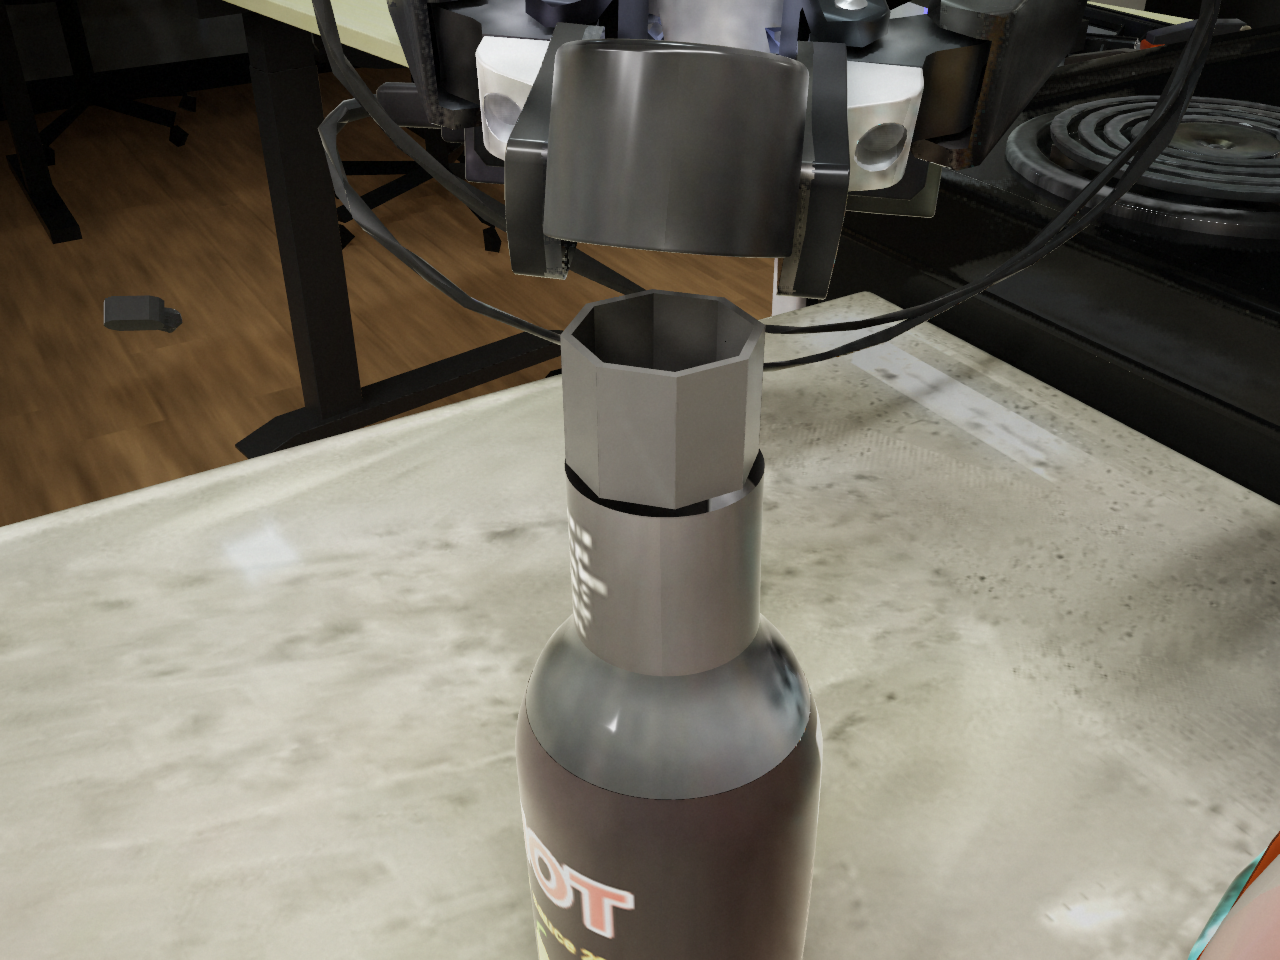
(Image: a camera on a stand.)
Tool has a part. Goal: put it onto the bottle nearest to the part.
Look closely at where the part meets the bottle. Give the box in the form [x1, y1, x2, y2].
[490, 100, 940, 550]
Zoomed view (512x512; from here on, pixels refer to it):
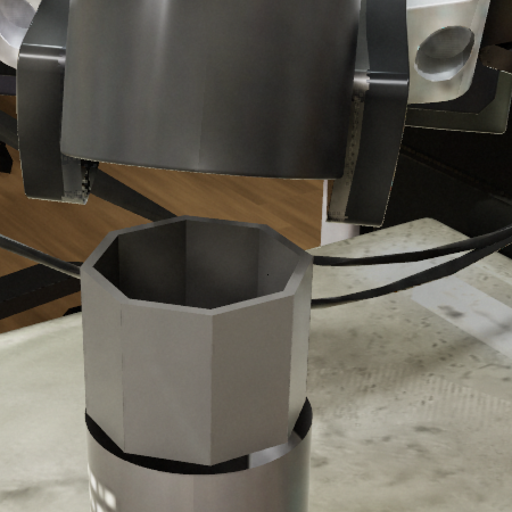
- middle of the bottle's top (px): (197, 261)
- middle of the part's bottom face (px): (201, 166)
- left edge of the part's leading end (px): (57, 153)
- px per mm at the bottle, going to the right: 8.2
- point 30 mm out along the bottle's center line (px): (198, 14)
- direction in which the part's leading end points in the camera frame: [-0.09, 0.97, 0.24]

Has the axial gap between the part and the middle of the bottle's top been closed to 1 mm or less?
no
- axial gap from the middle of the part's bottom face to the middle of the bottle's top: 12 mm
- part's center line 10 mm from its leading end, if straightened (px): (201, 83)
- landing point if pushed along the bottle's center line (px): (200, 261)

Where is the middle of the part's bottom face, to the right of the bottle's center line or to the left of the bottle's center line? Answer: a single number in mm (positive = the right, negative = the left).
0

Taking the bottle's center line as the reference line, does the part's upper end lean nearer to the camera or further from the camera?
further

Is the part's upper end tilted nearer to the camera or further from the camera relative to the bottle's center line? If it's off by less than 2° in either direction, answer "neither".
further

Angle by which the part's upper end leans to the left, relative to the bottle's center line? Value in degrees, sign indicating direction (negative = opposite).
-5

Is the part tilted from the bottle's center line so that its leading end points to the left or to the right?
left
